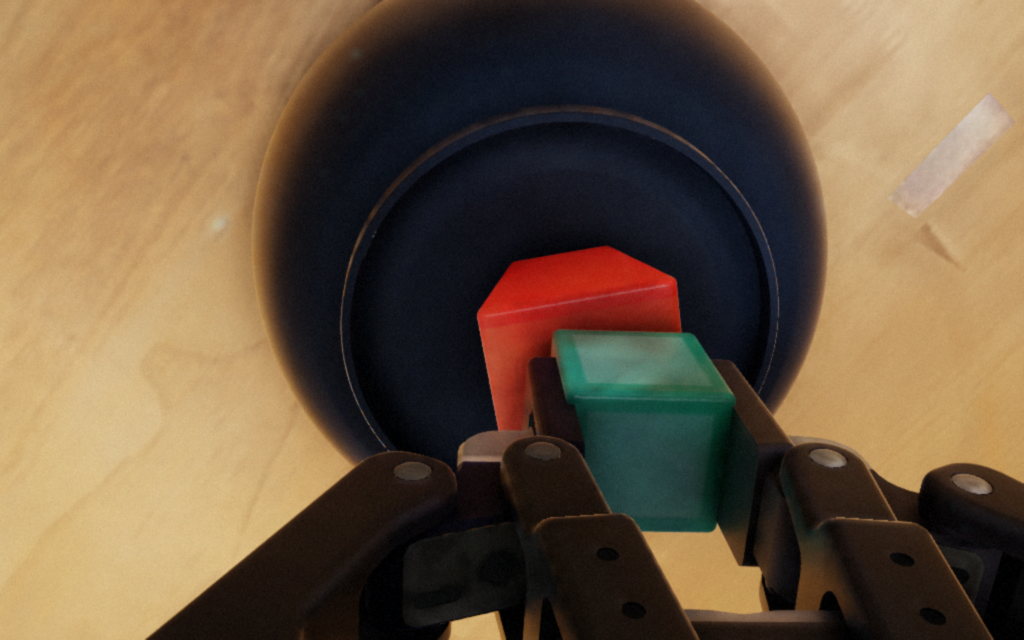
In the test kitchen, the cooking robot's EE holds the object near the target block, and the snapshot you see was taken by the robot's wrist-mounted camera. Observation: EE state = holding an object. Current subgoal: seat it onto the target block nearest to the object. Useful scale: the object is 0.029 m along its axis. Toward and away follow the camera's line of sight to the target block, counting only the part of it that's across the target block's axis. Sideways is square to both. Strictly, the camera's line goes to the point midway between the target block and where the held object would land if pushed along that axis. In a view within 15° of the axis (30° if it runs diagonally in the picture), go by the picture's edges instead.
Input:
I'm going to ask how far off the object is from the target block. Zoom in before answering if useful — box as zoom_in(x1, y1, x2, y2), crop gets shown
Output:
zoom_in(410, 140, 840, 570)
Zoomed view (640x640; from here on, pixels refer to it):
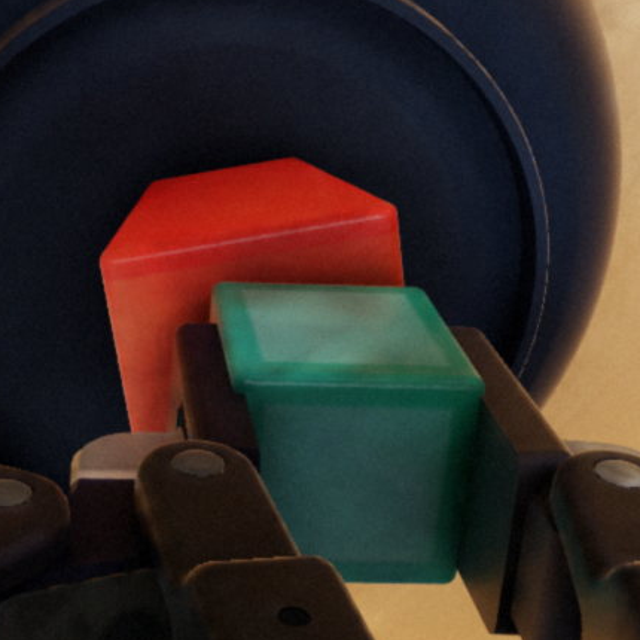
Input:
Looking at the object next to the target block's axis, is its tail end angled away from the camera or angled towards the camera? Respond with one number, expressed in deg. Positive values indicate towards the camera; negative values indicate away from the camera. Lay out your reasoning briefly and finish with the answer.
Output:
If it were straight, the object would be seen about 28° from end-on
It's seen about 27° from end-on
Its tail end leans 28 - 27 = 1° towards the camera, so its leading end points away from the camera
=> 1
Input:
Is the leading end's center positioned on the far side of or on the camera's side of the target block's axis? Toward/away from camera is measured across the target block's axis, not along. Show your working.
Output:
Leading end at (309, 375), target block at (266, 361)
Gap along the axis ≈ 2.1 mm
Pushed straight on, it lands at (306, 368)
Its miss has a component of 20.2 px away from the camera
Scale that way ≈ 6.55 px/mm
Offset = 20.2 / 6.55 = 3.1 mm
=> Far side
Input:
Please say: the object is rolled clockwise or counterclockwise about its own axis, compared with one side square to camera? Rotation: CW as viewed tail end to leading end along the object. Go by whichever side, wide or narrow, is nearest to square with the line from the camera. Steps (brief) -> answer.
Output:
Across its leading end, its midline runs from (204, 372) to (413, 378)
Square to the camera, that would run from (210, 411) to (409, 339)
So it's rolled about 24° clockwise
=> Clockwise
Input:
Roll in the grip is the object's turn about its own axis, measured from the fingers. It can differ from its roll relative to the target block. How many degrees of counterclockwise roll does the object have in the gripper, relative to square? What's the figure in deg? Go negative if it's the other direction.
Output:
1
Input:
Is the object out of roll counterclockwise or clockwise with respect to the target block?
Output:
Clockwise
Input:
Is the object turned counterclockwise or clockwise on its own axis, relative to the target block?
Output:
Clockwise
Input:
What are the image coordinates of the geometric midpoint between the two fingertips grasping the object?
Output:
(316, 389)
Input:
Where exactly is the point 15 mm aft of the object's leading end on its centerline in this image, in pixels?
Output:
(328, 427)
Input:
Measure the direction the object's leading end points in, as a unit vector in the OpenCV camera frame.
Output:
[-0.05, -0.35, 0.93]
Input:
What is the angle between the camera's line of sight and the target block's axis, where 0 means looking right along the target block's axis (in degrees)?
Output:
26
